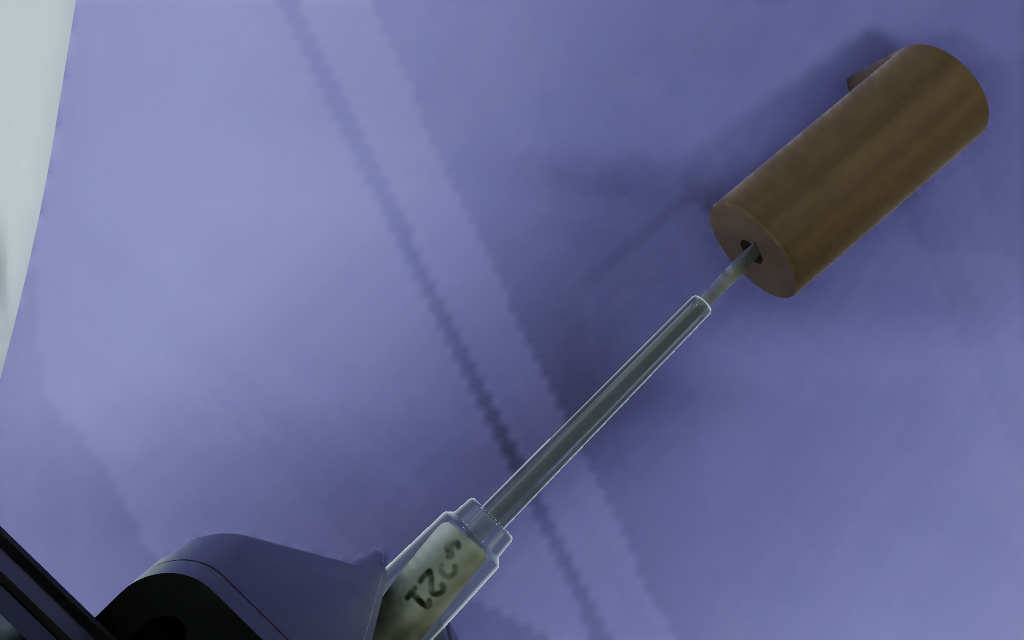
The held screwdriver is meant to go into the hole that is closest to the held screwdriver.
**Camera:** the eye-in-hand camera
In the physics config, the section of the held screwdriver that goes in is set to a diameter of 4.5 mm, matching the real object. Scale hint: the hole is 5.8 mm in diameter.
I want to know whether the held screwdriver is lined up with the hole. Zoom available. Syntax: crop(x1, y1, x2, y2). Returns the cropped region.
crop(590, 140, 850, 400)
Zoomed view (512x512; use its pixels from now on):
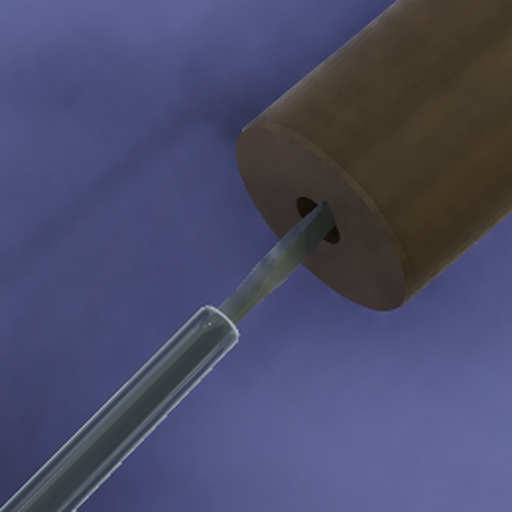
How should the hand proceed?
Tilt the held screwdriver's rear end 5° up in the image, pivoting on its leading end. Shift the held screwdriver 11.2 mm away from the camera. Then guide it straight in.
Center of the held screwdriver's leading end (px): (330, 211)
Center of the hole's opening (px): (318, 220)
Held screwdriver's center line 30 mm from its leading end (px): (101, 444)
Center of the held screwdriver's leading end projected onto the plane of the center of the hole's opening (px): (355, 190)
